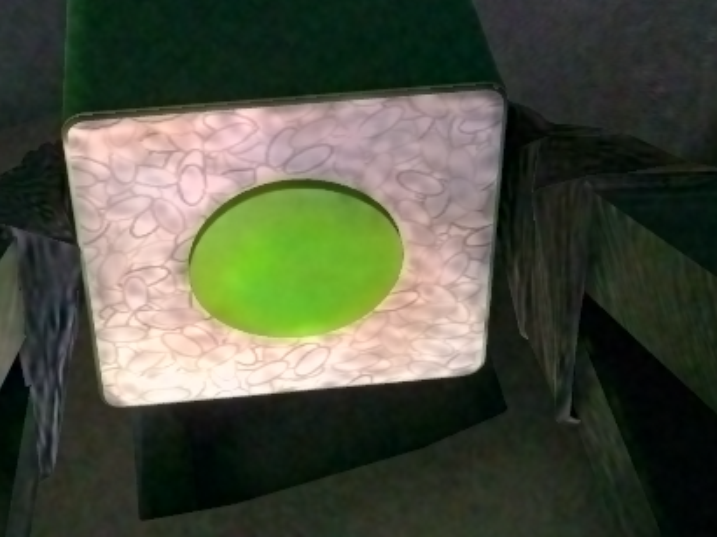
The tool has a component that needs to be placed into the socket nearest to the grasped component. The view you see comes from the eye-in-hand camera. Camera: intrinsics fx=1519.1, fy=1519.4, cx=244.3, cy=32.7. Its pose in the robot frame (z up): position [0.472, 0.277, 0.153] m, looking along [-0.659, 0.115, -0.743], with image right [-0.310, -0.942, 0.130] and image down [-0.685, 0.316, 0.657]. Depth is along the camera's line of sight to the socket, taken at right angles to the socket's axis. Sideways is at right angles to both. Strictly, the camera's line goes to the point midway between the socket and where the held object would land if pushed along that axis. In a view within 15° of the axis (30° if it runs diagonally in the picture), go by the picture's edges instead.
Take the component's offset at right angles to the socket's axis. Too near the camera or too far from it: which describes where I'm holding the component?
Too near the camera.
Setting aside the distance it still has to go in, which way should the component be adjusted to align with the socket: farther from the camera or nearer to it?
Farther
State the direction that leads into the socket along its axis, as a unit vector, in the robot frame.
[-1.00, 0.00, 0.00]
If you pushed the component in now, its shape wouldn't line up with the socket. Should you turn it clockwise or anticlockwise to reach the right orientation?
Turn it anticlockwise.
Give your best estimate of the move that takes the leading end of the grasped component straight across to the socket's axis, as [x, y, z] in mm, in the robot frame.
[0.0, 1.7, -1.7]
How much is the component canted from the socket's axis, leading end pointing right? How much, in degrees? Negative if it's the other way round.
-17
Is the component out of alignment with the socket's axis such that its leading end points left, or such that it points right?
Left
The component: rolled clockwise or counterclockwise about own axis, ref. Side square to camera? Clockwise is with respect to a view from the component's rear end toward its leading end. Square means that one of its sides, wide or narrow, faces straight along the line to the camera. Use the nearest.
Counterclockwise
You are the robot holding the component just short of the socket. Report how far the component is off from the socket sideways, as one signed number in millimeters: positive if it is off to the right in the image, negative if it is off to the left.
+1.2 mm
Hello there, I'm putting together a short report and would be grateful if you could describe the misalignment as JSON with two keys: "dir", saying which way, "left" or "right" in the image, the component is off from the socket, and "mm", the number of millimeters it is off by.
{"dir": "right", "mm": 1.2}
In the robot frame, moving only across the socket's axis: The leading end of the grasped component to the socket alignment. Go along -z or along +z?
-z
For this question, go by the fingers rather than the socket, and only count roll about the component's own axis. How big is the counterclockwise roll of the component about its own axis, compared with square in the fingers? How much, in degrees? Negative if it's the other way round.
1
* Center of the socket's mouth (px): (303, 374)
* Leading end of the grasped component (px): (282, 311)
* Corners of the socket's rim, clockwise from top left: (123, 333), (452, 229), (511, 421), (140, 532)
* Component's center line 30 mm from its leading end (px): (274, 85)
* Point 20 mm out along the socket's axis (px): (246, 268)
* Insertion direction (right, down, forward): [0.31, 0.68, 0.66]
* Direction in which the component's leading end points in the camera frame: [0.04, 0.79, 0.61]
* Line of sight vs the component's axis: 42°
